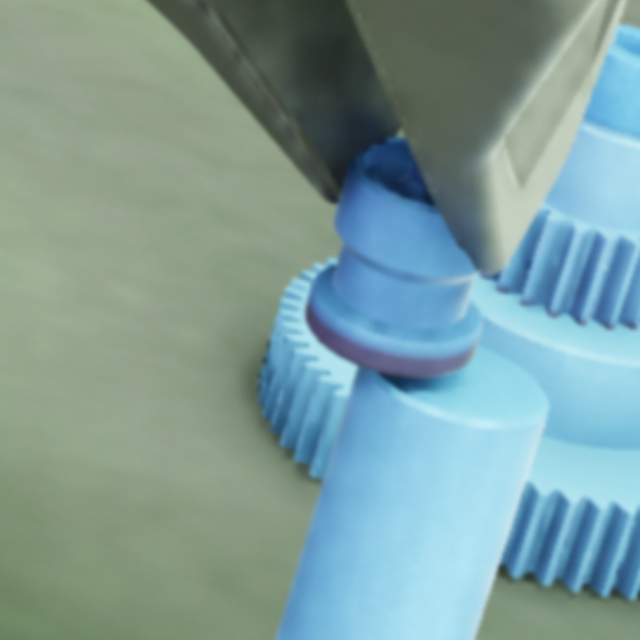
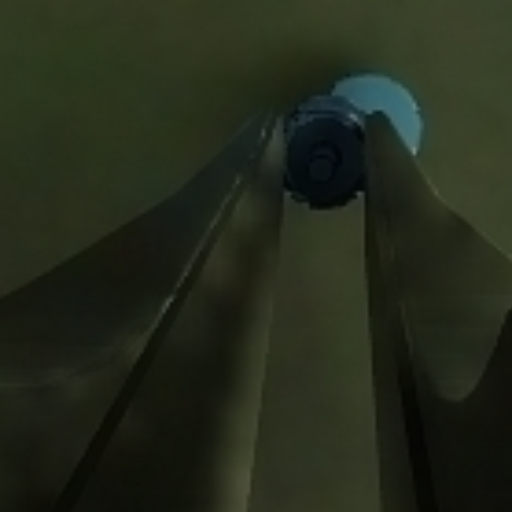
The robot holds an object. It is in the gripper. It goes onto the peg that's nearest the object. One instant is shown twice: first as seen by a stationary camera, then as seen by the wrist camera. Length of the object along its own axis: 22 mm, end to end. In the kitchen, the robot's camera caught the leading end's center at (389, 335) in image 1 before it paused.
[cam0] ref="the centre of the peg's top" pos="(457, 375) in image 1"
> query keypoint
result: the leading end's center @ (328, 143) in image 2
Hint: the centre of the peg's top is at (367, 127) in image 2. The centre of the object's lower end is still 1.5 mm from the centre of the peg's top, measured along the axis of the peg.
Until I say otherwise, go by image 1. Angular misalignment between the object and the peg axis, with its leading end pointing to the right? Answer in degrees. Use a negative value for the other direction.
+2

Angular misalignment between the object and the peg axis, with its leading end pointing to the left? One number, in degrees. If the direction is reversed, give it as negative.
-2

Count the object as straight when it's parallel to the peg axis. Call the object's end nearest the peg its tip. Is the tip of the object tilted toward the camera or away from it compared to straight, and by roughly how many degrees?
Away from the camera, 4°

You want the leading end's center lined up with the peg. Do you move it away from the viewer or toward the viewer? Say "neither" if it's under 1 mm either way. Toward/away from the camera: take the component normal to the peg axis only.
neither
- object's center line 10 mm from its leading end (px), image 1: (416, 228)
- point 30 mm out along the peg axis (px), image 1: (562, 40)
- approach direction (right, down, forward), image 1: [-0.26, 0.89, 0.38]
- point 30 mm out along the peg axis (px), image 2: (371, 140)
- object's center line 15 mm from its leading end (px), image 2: (323, 159)
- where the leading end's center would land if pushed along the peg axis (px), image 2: (328, 142)
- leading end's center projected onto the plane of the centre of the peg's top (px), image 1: (384, 352)
